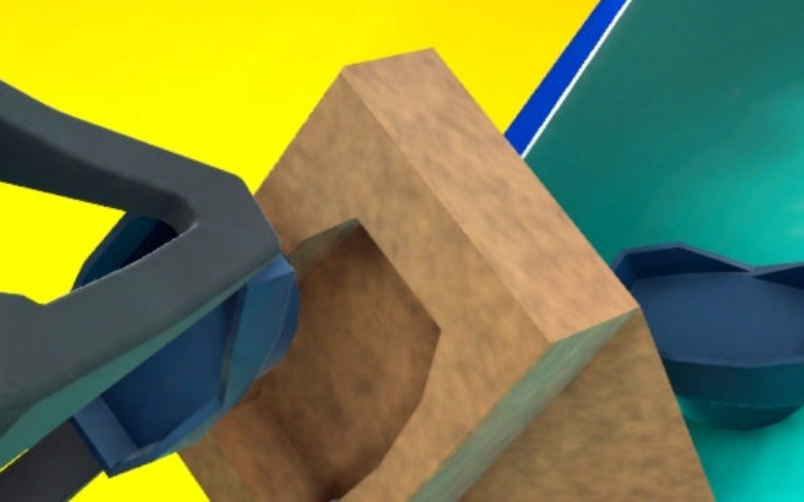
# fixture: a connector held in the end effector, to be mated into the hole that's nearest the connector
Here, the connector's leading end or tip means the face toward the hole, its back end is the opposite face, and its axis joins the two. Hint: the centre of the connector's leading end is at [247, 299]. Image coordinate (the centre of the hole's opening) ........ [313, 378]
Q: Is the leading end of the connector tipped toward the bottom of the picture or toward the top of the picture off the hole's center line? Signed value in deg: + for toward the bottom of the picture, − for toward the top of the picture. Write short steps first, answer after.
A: Leading end at [247, 299]
10 mm back along its center line: [202, 315]
If it were straight, that would be at [202, 314]
The difference has a component of 1.7 px toward the bottom of the picture
At about 6.33 px/mm, that's 1.7 / 6.33 = 0.3 mm
Its back end leans asin(0.3 / 10) = 2° that way, so its leading end points toward the top of the picture
Final answer: -2
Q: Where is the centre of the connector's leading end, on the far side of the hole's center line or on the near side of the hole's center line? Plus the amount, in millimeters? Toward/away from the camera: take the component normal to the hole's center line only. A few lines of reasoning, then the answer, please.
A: Leading end at [247, 299], hole at [313, 378]
Gap along the axis ≈ 2.6 mm
Pushed straight in, it lands at [258, 296]
Its miss has a component of 24.9 px to the far side
Scale that way ≈ 4.22 px/mm
Offset = 24.9 / 4.22 = 5.9 mm
Final answer: 5.9 mm to the far side
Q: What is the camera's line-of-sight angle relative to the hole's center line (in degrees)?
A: 47
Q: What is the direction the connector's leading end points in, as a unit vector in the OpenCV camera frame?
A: [0.63, -0.22, 0.75]
